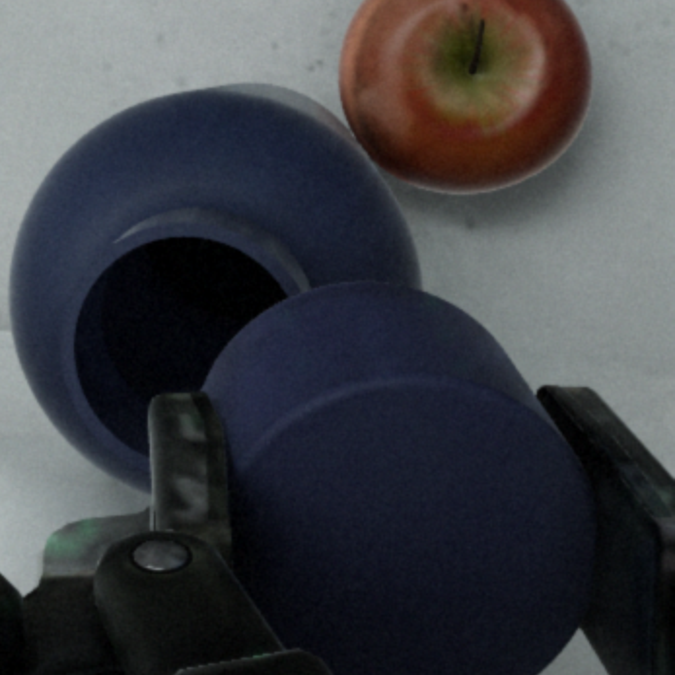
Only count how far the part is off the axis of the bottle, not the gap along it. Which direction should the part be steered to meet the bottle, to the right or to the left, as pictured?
It should be steered to the left.
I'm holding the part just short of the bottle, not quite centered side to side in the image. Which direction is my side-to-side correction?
Leftward.
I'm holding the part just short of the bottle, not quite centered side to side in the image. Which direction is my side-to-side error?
Rightward.
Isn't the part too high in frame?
No
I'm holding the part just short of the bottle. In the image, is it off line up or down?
down
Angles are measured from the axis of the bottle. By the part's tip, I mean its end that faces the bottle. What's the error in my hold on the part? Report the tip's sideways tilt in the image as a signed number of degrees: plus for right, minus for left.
-8°
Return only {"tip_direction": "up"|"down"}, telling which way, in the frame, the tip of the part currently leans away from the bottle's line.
{"tip_direction": "up"}
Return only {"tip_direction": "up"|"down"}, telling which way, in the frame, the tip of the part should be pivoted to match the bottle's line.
{"tip_direction": "down"}
